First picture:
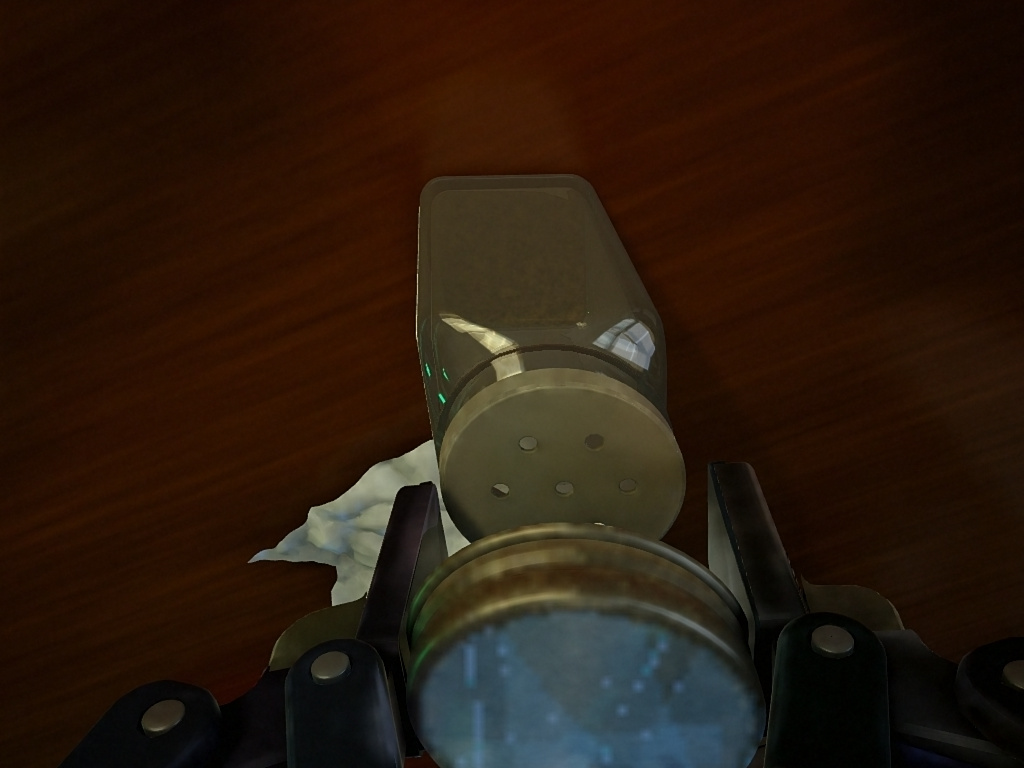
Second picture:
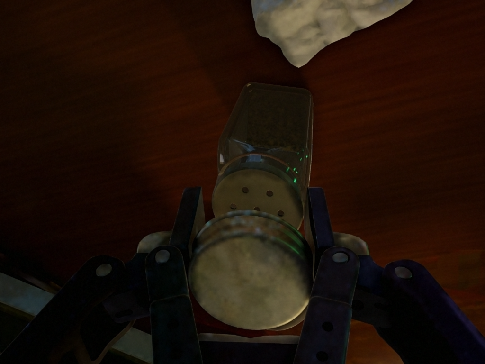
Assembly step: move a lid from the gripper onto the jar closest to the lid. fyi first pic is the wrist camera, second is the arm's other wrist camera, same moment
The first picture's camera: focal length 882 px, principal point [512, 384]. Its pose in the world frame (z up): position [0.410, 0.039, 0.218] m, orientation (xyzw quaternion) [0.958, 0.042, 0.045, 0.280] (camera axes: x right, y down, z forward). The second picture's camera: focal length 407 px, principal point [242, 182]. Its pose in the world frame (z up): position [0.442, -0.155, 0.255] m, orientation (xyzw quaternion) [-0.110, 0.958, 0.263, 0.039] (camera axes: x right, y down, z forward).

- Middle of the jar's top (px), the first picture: [565, 488]
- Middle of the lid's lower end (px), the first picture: [579, 649]
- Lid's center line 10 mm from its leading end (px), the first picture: [582, 714]
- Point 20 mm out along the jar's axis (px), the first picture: [581, 575]
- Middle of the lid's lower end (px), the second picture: [252, 262]
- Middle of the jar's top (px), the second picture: [256, 210]
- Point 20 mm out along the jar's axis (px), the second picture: [251, 238]
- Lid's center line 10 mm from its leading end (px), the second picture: [251, 280]
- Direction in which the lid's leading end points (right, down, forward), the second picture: [0.04, -0.49, 0.87]
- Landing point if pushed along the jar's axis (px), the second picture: [260, 211]
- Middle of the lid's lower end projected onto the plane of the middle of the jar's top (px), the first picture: [553, 487]
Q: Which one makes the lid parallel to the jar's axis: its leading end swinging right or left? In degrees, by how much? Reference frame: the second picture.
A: Right, 5°
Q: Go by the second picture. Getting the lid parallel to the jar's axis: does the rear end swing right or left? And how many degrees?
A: Left, 5°
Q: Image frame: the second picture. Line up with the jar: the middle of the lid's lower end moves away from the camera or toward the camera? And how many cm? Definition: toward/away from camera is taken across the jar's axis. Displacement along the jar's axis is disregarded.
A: Toward, 0.02 cm
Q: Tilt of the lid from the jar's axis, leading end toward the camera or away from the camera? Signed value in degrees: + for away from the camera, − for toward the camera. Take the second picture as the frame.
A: 2
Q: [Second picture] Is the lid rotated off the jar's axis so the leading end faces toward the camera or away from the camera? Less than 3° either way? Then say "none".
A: none
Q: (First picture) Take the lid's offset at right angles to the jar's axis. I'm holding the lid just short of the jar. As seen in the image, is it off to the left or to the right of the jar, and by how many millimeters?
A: To the left, 2.0 mm
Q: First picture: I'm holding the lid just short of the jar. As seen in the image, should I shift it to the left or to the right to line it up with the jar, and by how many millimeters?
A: To the right, 2.0 mm
